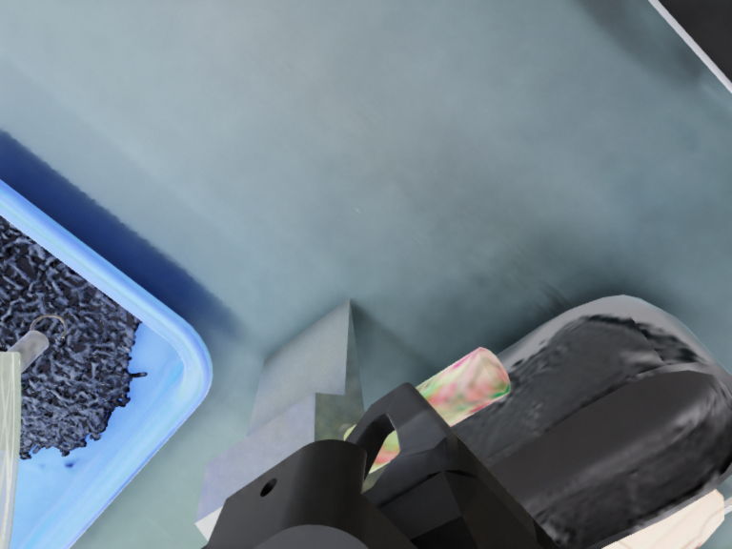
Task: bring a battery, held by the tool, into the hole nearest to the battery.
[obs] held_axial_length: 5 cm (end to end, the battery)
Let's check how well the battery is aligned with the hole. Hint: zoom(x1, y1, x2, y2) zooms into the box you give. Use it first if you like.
zoom(270, 300, 510, 540)
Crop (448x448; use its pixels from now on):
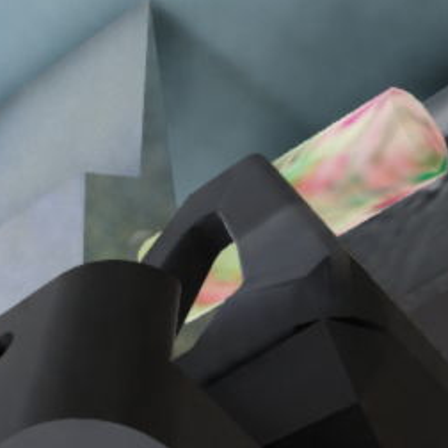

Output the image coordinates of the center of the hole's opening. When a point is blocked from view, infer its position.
[162, 276]

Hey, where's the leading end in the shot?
[162, 284]

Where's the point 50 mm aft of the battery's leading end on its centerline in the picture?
[425, 125]

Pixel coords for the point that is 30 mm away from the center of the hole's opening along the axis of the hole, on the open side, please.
[310, 187]

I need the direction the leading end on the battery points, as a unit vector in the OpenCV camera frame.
[-0.75, 0.56, 0.36]

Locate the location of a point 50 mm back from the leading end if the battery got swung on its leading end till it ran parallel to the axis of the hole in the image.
[426, 126]

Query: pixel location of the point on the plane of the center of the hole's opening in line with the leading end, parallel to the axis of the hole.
[157, 287]

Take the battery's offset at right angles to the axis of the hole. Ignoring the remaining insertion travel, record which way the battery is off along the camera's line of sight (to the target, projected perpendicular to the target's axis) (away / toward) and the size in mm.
Toward, 2.8 mm

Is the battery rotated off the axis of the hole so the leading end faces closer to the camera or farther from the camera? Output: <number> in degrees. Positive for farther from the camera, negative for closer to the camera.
0.2
